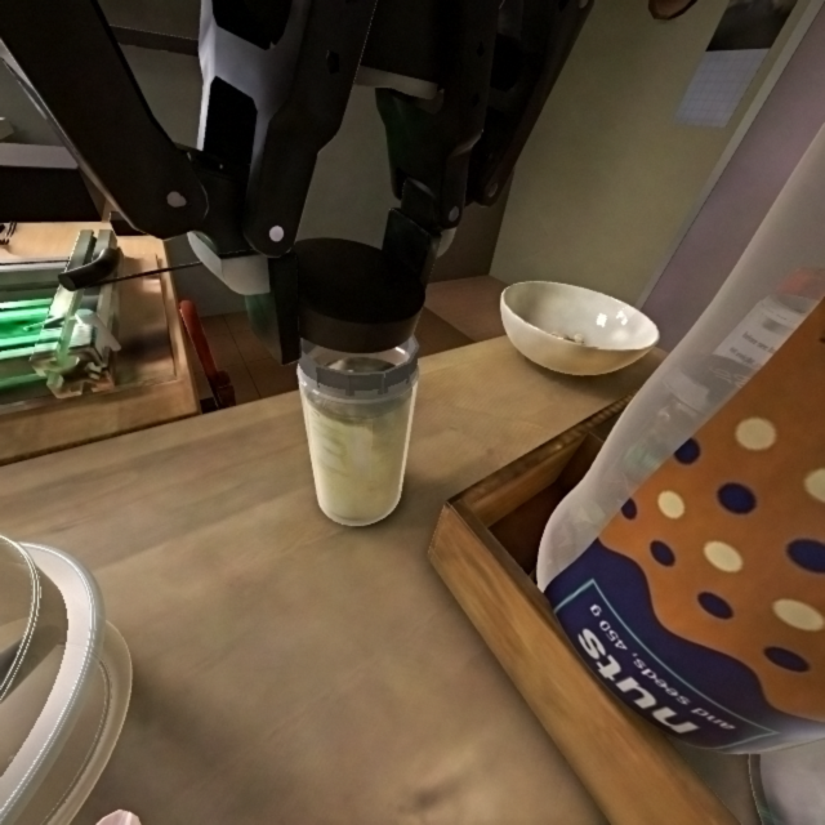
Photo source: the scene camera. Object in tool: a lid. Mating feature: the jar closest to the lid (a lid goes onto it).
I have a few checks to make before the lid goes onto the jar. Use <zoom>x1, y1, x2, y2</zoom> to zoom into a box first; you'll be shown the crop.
<zoom>240, 240, 480, 480</zoom>
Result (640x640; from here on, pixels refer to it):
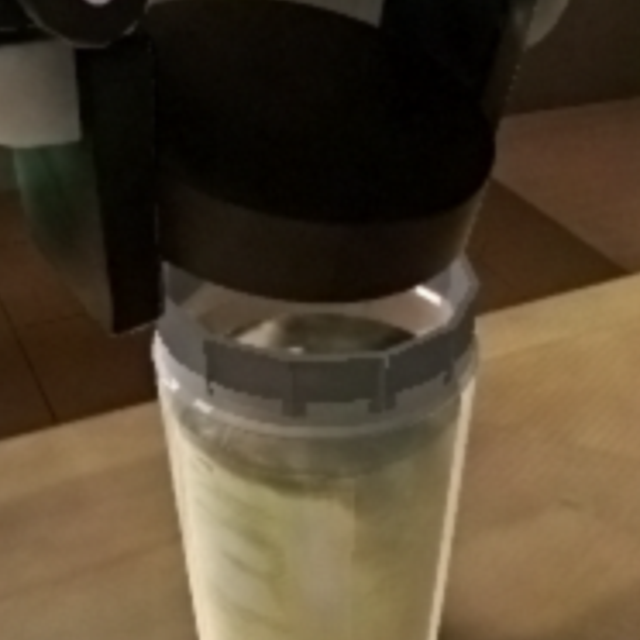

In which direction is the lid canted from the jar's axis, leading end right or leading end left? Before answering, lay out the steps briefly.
Leading end at (290, 179)
10 mm back along its center line: (299, 115)
If it were straight, that would be at (288, 106)
The difference has a component of 10.9 px right
At about 7.76 px/mm, that's 10.9 / 7.76 = 1.4 mm
Its top leans asin(1.4 / 10) = 8° that way, so its leading end points left
=> Left

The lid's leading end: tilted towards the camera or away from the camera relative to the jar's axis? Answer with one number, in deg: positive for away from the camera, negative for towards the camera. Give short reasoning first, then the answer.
If it were straight, the lid would be seen about 66° from end-on
It's seen about 54° from end-on
Its top leans 66 - 54 = 12° towards the camera, so its leading end points away from the camera
=> +12

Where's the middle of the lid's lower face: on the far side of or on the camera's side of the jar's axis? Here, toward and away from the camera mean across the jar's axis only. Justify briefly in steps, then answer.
Leading end at (290, 179), jar at (320, 268)
Gap along the axis ≈ 10.9 mm
Pushed straight on, it lands at (292, 250)
Its miss has a component of 17.5 px away from the camera
Scale that way ≈ 3.39 px/mm
Offset = 17.5 / 3.39 = 5.2 mm
=> Far side

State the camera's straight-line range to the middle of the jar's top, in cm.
13.0 cm

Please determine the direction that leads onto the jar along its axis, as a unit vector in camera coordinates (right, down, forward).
[-0.10, 0.75, 0.66]

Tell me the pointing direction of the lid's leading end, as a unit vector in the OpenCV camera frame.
[-0.27, 0.59, 0.76]
